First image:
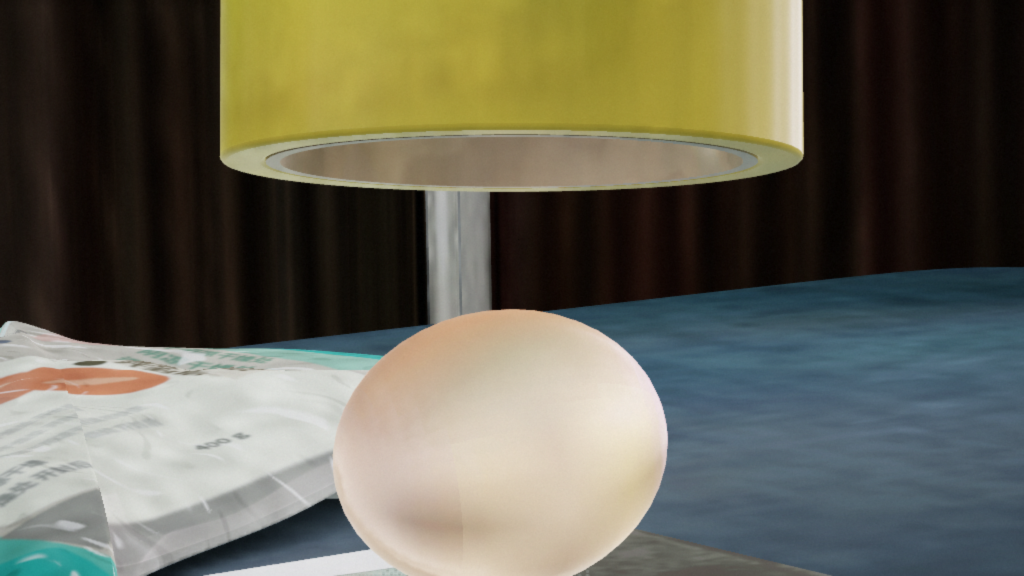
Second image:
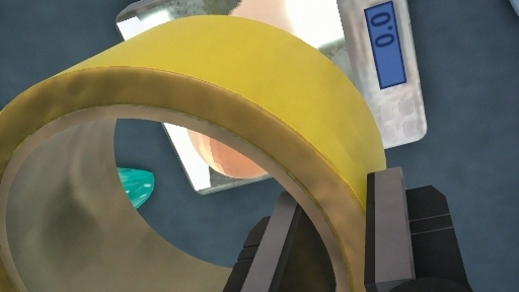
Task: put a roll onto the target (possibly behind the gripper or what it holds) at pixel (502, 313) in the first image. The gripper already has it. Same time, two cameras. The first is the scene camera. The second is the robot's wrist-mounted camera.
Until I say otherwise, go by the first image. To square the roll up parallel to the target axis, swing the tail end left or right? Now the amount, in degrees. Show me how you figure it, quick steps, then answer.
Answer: Leading end at [511, 163]
20 mm back along its center line: [511, 50]
If it were straight, that would be at [507, 49]
The difference has a component of 3.7 px right
At about 5.7 px/mm, that's 3.7 / 5.7 = 0.6 mm
Its tail end leans asin(0.6 / 20) = 2° that way, so its leading end points left
Final answer: Left, 2 deg

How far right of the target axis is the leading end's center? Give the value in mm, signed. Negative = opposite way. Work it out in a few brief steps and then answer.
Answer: Leading end at [511, 163], target at [502, 313]
Gap along the axis ≈ 26.2 mm
Pushed straight on, it lands at [516, 311]
Its miss has a component of 14.2 px right
Scale that way ≈ 5.67 px/mm
Offset = 14.2 / 5.67 = 2.5 mm
Final answer: 2.5

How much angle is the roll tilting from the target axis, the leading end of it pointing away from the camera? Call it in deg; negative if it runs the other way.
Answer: -11

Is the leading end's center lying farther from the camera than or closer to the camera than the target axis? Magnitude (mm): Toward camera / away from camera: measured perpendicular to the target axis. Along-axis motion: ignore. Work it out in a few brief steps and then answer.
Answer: The first image: leading end at [511, 163], target at [502, 313]
The second image: leading end at [226, 172], target at [237, 139]
Let g be the gap along the axis, d the offset away from the first image's camera, and s the offset to the right in the first image
s ≈ 2.5 mm
In the first image it looks 26.2 mm out along the axis: 0.99 g + 0.13 d = 26.2
In the second image it looks -1.4 mm across the axis (right is positive): -1.0 d + 0.06 s = -1.4
Solving: g = 26.3 mm, d = 1.5 mm
Final answer: Farther, 1.5 mm

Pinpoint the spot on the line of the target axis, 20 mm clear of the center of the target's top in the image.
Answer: [498, 200]

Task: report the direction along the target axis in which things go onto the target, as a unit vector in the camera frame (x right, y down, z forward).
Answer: [0.03, 0.99, 0.12]

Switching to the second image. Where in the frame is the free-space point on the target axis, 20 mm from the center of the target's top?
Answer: [231, 168]

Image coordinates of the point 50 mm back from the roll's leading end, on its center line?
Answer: [165, 273]

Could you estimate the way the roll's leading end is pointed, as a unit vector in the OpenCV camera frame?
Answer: [0.23, -0.43, 0.87]

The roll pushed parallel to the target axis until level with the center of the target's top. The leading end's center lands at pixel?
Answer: [235, 133]
